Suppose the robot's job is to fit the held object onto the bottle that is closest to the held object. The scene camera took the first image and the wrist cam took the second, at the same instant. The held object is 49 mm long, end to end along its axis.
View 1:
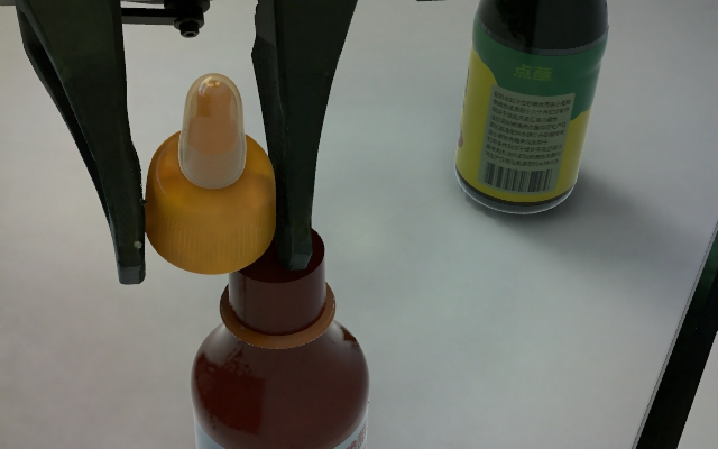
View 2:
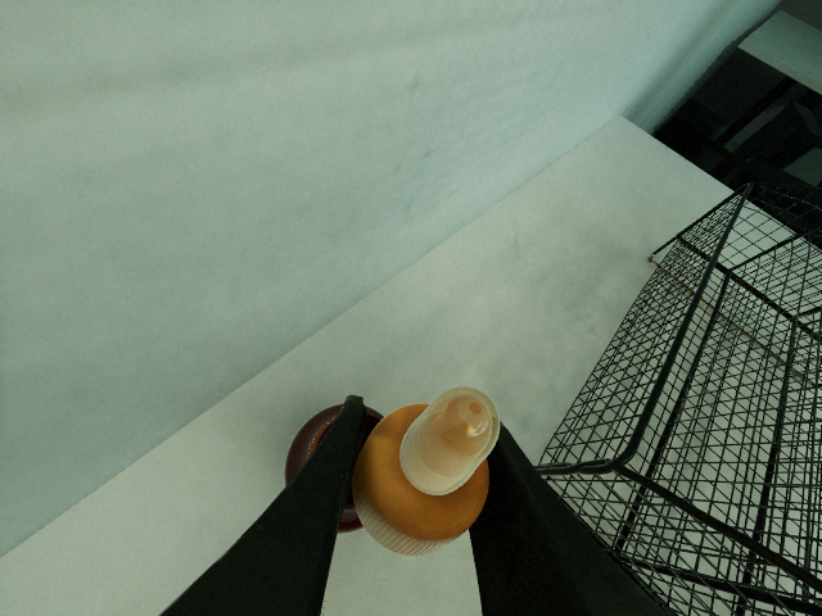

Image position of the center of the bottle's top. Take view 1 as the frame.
(276, 249)
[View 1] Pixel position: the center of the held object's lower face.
(210, 220)
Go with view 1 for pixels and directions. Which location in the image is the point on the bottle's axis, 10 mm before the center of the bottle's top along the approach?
(276, 219)
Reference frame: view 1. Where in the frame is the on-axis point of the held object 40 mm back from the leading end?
(216, 116)
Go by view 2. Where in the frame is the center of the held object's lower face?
(411, 481)
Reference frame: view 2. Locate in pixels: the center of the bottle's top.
(356, 455)
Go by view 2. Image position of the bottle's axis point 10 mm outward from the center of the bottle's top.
(359, 452)
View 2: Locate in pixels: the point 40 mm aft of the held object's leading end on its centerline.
(455, 419)
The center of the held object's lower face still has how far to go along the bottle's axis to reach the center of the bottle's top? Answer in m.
0.0076 m
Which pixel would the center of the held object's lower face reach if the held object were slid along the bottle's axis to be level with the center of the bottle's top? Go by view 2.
(406, 481)
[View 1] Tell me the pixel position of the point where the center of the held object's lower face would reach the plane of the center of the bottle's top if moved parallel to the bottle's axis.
(211, 243)
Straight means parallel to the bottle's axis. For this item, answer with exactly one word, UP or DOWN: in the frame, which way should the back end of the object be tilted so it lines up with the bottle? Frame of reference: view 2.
DOWN
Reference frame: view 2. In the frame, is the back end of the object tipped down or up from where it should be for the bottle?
up
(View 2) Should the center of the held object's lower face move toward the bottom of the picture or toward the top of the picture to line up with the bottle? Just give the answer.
up
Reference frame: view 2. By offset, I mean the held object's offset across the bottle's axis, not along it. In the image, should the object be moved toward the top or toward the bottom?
Top
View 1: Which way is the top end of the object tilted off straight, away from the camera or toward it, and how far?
Toward the camera, 14 degrees
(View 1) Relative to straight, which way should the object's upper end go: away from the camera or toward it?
Its upper end should go away from the camera.
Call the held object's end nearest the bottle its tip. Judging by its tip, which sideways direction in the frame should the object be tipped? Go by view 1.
Right
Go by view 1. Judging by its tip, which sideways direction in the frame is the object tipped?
Left
